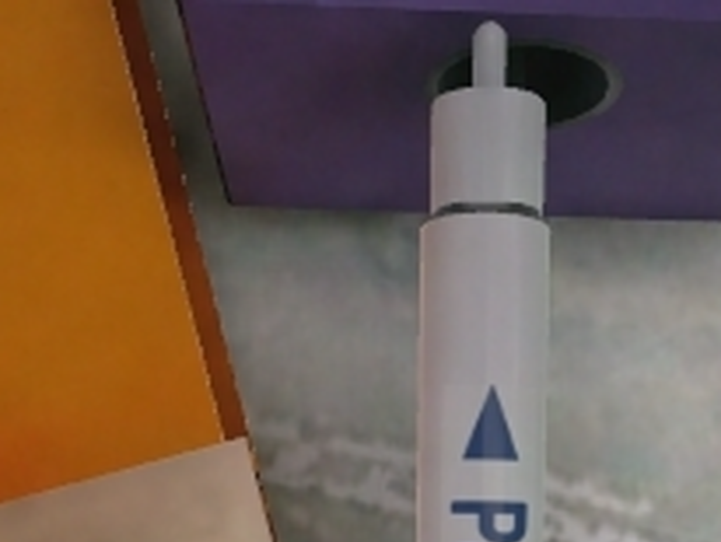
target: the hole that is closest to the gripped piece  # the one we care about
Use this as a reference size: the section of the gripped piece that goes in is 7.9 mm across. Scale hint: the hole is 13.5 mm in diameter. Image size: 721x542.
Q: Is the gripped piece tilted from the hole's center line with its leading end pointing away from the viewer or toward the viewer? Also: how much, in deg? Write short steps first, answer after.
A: If it were straight, the gripped piece would be seen about 62° from end-on
It's seen about 69° from end-on
Its tail end leans 69 - 62 = 7° away from the viewer, so its leading end points toward the viewer
Final answer: toward, 7 degrees

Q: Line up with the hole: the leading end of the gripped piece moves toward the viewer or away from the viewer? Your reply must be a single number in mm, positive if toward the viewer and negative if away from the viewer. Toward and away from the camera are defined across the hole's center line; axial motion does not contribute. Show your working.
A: Leading end at (489, 23), hole at (522, 89)
Gap along the axis ≈ 0.9 mm
Pushed straight in, it lands at (489, 11)
Its miss has a component of 78.5 px toward the viewer
Scale that way ≈ 6.64 px/mm
Offset = 78.5 / 6.64 = 11.8 mm
Final answer: -11.8

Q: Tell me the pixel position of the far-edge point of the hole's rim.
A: (521, 127)
